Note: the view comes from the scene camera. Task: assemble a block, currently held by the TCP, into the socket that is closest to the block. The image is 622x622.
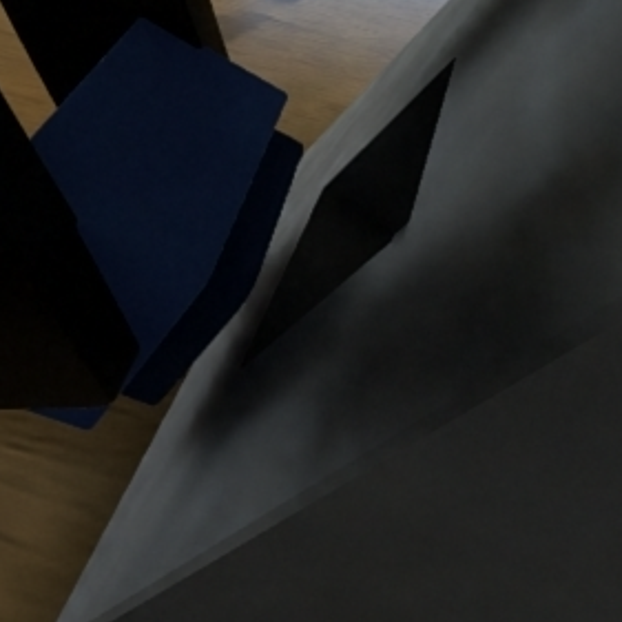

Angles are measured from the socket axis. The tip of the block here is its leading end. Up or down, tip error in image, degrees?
Up 6°

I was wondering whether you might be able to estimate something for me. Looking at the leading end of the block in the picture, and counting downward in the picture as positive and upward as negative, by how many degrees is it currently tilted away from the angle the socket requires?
-6°

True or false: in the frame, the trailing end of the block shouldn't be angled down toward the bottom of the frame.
True

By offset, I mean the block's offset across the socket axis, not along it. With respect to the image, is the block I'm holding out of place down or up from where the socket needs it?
down

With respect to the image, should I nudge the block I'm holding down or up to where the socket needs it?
up

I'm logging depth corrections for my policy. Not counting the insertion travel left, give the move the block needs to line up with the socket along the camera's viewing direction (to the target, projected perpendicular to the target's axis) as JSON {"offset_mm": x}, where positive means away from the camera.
{"offset_mm": -5.9}

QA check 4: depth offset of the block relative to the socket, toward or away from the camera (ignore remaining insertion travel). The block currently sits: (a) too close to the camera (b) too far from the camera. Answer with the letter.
b

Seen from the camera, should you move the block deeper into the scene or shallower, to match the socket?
Shallower
